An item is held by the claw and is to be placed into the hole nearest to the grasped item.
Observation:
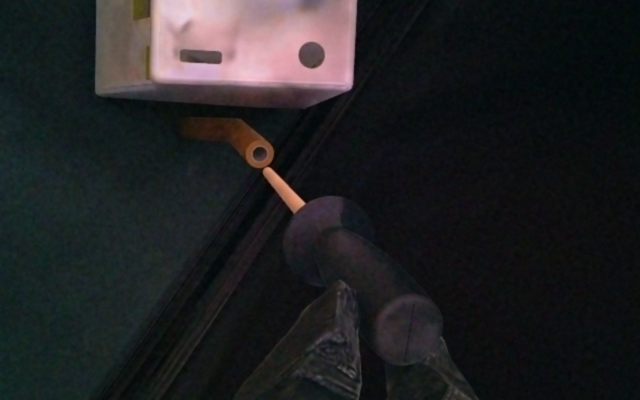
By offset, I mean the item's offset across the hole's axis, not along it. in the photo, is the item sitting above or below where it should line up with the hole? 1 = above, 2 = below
2
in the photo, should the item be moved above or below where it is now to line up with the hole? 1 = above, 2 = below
1
